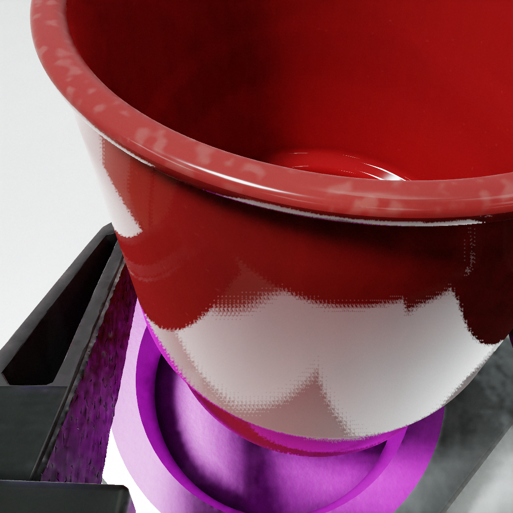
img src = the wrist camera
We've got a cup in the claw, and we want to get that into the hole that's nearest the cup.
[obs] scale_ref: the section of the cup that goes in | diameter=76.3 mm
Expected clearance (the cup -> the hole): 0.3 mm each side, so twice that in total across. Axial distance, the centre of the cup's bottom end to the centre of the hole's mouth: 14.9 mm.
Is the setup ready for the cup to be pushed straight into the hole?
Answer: Not yet. Swing the cup's tail end 2.0 degrees left and 13.7 degrees down in the image, pivoting on its lower end. Move the cup 9 mm left and 8 mm down in the image. Then push it straight in.
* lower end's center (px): (307, 322)
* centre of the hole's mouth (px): (273, 366)
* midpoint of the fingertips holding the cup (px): (316, 231)
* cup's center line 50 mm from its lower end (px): (329, 183)
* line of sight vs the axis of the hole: 11.7 degrees
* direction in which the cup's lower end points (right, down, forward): [0.00, 0.60, 0.80]
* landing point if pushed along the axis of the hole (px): (305, 337)
